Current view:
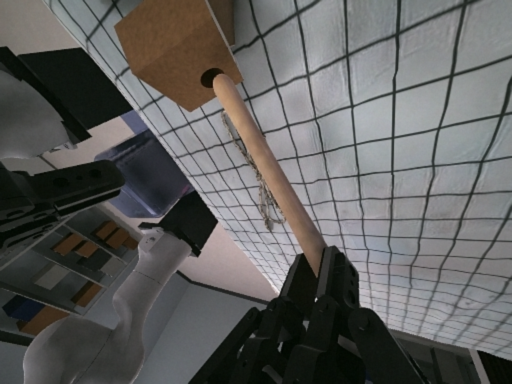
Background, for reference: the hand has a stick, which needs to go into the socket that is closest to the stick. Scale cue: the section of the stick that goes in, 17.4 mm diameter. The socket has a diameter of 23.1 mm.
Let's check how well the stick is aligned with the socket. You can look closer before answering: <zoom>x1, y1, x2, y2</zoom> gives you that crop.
<zoom>160, 0, 340, 180</zoom>
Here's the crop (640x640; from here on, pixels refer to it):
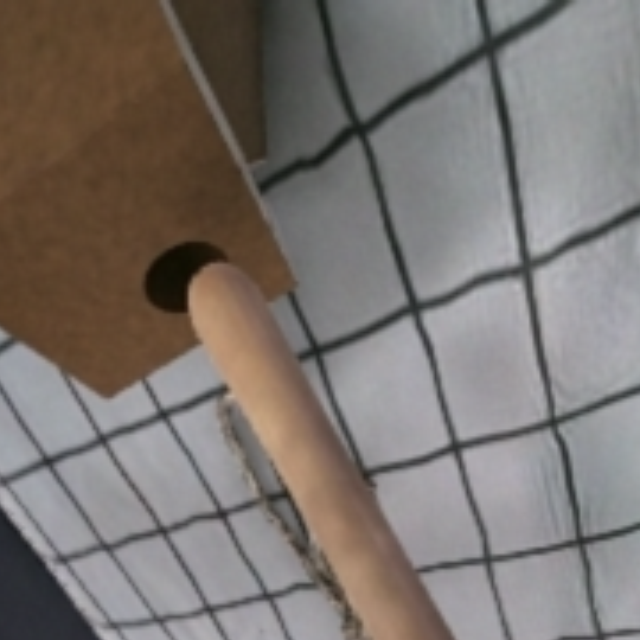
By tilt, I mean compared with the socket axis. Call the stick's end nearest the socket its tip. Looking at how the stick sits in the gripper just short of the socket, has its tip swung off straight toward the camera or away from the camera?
Its tip has swung 4.0° away from the camera.
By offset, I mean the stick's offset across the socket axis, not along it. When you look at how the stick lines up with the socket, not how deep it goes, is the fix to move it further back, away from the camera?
Yes
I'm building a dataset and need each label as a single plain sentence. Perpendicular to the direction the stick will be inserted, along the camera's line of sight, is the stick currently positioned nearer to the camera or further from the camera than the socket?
It is positioned nearer to the camera.
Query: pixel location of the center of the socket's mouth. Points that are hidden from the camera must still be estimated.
[187, 279]
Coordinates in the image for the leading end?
[213, 285]
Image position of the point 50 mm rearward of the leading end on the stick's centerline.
[314, 464]
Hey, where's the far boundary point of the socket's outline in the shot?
[200, 308]
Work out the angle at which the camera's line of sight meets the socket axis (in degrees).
52.5 degrees
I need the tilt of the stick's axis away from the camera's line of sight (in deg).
49.9 degrees
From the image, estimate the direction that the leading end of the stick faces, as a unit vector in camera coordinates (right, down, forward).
[-0.47, -0.87, 0.12]
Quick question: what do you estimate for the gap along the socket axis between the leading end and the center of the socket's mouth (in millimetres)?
14.8 mm
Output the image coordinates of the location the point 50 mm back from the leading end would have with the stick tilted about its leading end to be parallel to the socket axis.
[294, 480]
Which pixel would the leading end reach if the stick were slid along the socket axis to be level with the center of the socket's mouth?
[189, 229]
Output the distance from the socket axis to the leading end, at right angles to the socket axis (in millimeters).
15.2 mm
